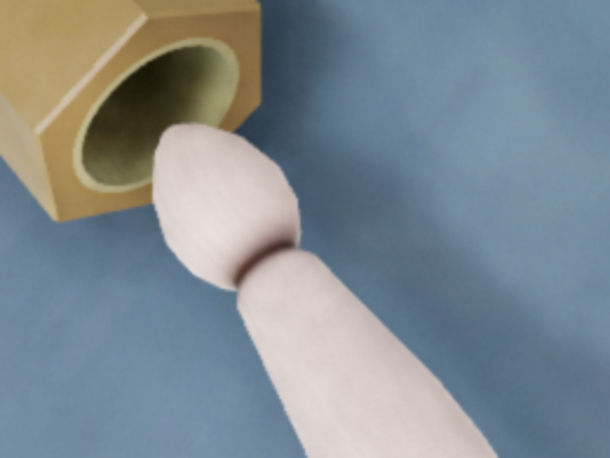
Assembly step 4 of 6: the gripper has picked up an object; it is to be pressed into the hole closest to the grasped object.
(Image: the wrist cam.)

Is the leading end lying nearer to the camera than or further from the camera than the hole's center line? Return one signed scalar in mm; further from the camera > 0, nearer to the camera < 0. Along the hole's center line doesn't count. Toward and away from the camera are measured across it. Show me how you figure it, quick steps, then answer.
Leading end at [171, 131], hole at [158, 118]
Gap along the axis ≈ 1.2 mm
Pushed straight in, it lands at [164, 123]
Its miss has a component of 8.1 px further from the camera
Scale that way ≈ 5.17 px/mm
Offset = 8.1 / 5.17 = 1.6 mm
=> 1.6
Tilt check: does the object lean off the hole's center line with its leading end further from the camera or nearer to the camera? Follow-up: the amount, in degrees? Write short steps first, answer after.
Leading end at [171, 131]
30 mm back along its center line: [325, 347]
If it were straight, that would be at [350, 338]
The difference has a component of 7.9 px nearer to the camera
At about 3.57 px/mm, that's 7.9 / 3.57 = 2.2 mm
Its rear end leans asin(2.2 / 30) = 4° that way, so its leading end points further from the camera
=> 4 degrees further
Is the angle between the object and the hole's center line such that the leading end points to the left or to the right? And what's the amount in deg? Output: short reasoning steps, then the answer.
Leading end at [171, 131]
30 mm back along its center line: [325, 347]
If it were straight, that would be at [350, 338]
The difference has a component of 24.5 px to the left
At about 10.29 px/mm, that's 24.5 / 10.29 = 2.4 mm
Its rear end leans asin(2.4 / 30) = 5° that way, so its leading end points to the right
=> 5 degrees right
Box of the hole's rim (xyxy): [81, 45, 231, 185]
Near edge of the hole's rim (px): [124, 79]
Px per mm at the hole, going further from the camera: 5.2
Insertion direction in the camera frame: [-0.63, -0.73, 0.26]
